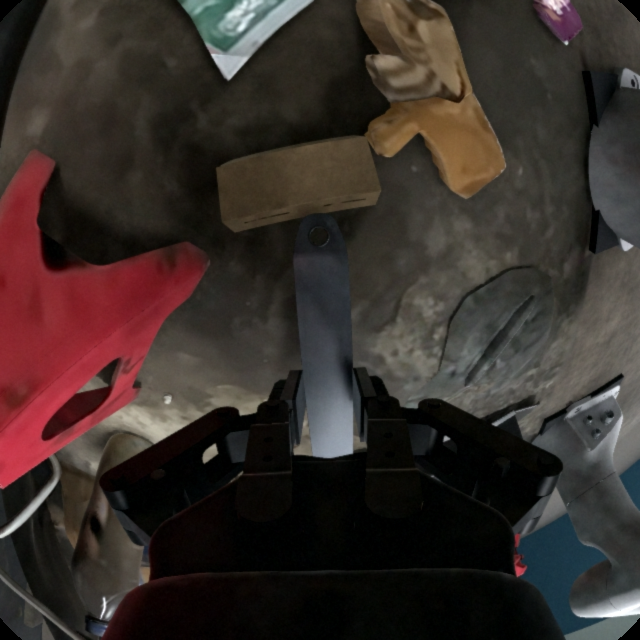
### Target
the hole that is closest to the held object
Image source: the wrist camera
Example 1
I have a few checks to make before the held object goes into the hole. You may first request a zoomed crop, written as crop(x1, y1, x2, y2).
crop(210, 140, 450, 380)
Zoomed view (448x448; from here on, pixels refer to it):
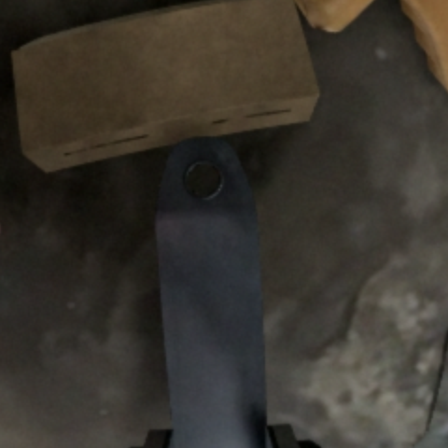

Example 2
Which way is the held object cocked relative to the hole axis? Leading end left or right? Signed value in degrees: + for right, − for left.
8

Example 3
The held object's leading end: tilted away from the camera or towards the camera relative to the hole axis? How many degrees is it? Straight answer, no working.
10 degrees towards

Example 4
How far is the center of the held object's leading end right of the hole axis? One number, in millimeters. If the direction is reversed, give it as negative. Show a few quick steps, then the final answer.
Leading end at [200, 136], hole at [248, 116]
Gap along the axis ≈ 3.3 mm
Pushed straight in, it lands at [198, 124]
Its miss has a component of 50.4 px left
Scale that way ≈ 3.94 px/mm
Offset = 50.4 / 3.94 = 12.8 mm
=> -12.8
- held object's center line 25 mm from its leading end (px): [207, 234]
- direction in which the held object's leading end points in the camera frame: [-0.07, -0.98, -0.20]
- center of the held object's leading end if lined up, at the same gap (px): [250, 128]
